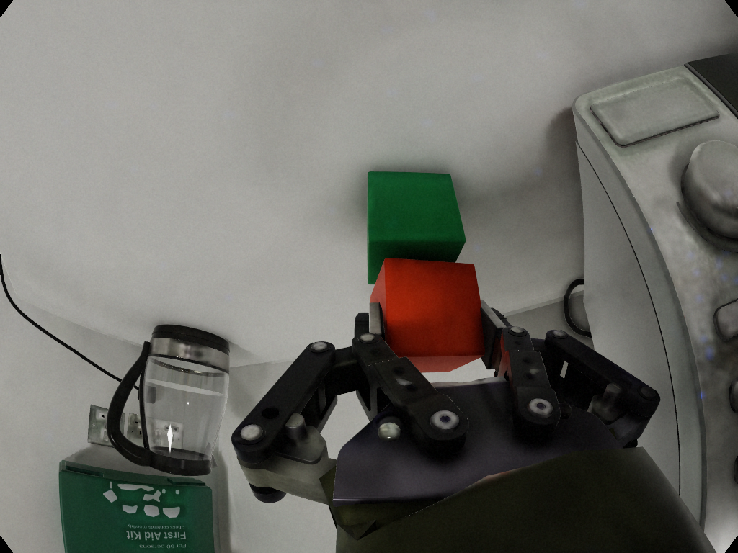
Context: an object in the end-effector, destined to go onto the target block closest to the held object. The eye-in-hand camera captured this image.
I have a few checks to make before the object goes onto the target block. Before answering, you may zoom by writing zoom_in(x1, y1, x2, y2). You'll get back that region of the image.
zoom_in(320, 200, 510, 390)
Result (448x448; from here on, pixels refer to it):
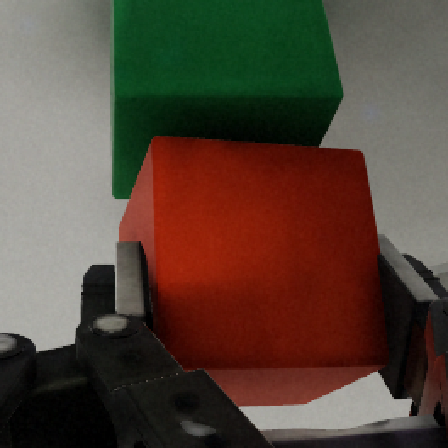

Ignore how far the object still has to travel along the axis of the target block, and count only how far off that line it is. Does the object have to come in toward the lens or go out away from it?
in

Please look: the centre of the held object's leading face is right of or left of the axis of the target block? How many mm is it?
Right, 3 mm

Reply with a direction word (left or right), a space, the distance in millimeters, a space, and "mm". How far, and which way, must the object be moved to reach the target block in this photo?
left 3 mm

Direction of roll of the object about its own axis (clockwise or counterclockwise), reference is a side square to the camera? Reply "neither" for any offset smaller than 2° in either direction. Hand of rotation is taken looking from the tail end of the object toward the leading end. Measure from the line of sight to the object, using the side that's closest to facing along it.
Clockwise

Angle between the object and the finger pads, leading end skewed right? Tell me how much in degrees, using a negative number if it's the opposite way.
0

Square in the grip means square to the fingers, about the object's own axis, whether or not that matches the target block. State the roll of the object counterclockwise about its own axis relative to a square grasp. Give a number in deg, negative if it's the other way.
-9

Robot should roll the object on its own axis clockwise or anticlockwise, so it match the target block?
anticlockwise

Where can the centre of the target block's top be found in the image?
(217, 154)

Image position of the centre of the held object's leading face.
(232, 189)

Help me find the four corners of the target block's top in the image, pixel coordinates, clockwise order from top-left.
(114, 94), (347, 96), (294, 199), (111, 200)

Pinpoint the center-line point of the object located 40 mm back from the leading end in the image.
(244, 349)

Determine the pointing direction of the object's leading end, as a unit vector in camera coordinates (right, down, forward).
[-0.01, -0.89, 0.45]

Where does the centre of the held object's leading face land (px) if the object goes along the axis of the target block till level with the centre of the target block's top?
(230, 173)

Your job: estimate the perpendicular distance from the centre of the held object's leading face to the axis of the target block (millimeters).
11 mm
